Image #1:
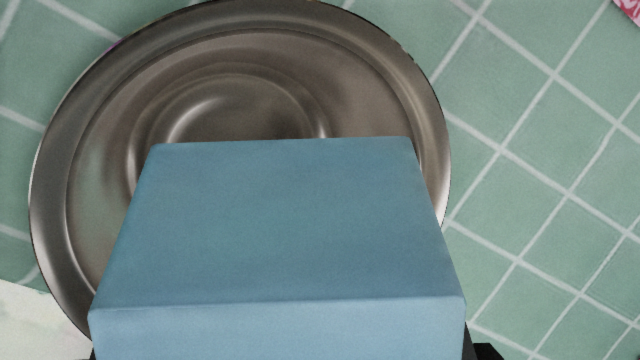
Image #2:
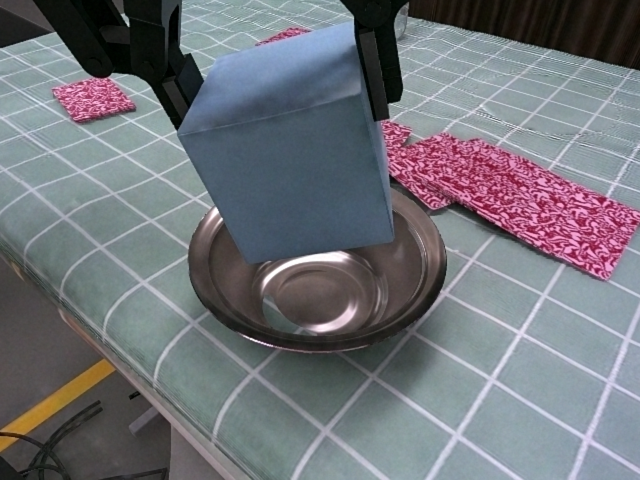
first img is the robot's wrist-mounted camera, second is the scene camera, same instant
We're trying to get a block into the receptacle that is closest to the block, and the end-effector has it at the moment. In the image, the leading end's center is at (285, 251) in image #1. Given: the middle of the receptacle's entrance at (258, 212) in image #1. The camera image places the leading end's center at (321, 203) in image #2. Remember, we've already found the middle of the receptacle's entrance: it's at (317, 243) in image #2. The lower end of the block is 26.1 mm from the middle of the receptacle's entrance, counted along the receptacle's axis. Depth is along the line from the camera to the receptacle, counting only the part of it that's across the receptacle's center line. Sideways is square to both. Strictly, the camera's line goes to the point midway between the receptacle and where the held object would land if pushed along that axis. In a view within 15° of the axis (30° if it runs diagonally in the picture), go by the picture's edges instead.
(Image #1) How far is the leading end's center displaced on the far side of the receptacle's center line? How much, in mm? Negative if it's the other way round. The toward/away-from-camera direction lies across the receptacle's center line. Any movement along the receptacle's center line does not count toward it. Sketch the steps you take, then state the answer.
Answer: Image #1: leading end at (285, 251), receptacle at (258, 212)
Image #2: leading end at (321, 203), receptacle at (317, 243)
Let g be the gap along the axis, d the offset away from image #1's camera, and s the offset to the right in image #1
s ≈ 1.9 mm
In image #1 it looks 13.4 mm out along the axis: 0.52 g + 0.86 d - 0.01 s = 13.4
In image #2 it looks 19.6 mm out along the axis: 0.74 g - 0.65 d + 0.2 s = 19.6
Solving: g = 25.9 mm, d = -0.1 mm
So: -0.1
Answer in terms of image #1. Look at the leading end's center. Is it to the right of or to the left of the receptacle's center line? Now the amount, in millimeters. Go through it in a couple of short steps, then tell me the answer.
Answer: Leading end at (285, 251), receptacle at (258, 212)
Gap along the axis ≈ 26.1 mm
Pushed straight in, it lands at (263, 209)
Its miss has a component of 6.2 px to the right
Scale that way ≈ 3.19 px/mm
Offset = 6.2 / 3.19 = 1.9 mm
So: 1.9 mm right
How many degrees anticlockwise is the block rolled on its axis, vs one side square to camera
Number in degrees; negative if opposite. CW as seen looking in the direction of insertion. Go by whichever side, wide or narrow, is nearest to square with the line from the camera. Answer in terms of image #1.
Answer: +3
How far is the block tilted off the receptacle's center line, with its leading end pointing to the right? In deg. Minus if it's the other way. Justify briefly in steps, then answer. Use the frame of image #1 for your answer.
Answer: Leading end at (285, 251)
30 mm back along its center line: (284, 319)
If it were straight, that would be at (317, 312)
The difference has a component of 32.2 px to the left
At about 4.07 px/mm, that's 32.2 / 4.07 = 7.9 mm
Its tail end leans asin(7.9 / 30) = 15° that way, so its leading end points to the right
So: +15
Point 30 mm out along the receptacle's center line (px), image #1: (283, 261)
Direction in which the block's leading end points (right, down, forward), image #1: [-0.04, -0.47, 0.88]
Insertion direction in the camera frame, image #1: [-0.31, -0.42, 0.85]
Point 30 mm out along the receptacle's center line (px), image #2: (317, 197)
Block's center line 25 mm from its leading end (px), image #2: (306, 161)
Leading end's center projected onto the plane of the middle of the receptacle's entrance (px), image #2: (320, 242)
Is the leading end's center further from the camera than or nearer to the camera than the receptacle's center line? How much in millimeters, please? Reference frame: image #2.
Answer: 0.6 mm further
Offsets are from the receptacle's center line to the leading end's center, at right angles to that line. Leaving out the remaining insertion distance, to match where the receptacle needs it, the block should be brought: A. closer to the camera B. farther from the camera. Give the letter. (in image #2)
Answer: A
